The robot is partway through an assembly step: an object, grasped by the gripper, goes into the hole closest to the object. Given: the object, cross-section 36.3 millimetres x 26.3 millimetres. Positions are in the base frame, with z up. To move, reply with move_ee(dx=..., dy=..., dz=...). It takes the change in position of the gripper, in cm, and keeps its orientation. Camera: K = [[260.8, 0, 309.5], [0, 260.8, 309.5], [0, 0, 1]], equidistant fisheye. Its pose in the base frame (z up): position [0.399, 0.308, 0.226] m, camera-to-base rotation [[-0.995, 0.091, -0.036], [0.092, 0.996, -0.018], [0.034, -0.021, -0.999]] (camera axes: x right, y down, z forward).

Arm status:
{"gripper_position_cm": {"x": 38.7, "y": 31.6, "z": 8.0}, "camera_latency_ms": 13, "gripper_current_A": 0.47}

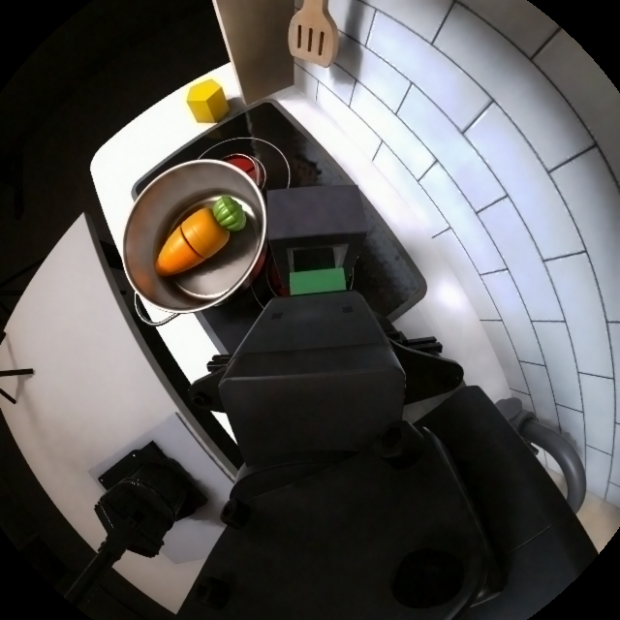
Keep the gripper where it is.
move_ee(dx=0.0, dy=0.0, dz=0.0)

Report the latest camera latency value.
13 ms
